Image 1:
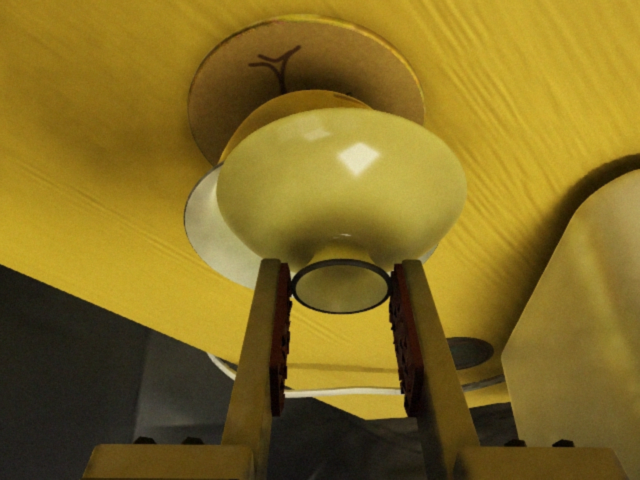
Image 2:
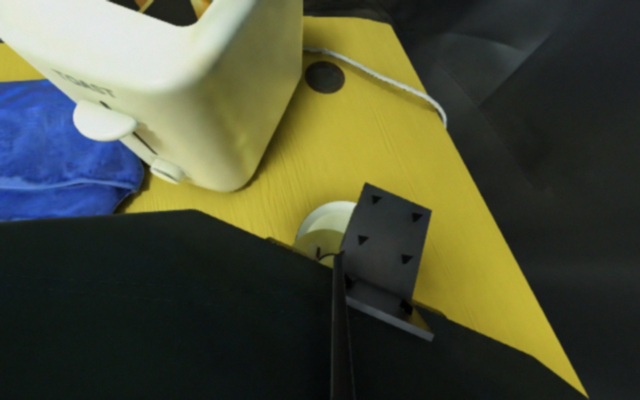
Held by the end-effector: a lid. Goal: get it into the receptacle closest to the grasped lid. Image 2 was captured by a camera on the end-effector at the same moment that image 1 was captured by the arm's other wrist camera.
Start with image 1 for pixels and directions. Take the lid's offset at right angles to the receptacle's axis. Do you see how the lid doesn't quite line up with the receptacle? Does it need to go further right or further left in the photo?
It needs to go further left.
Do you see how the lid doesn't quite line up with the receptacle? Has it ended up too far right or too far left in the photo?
It's ended up too far right.
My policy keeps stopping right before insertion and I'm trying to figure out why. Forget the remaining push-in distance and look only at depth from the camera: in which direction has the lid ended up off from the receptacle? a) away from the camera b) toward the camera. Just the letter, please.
b
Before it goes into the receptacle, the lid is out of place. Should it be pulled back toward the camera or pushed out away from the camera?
Pushed out
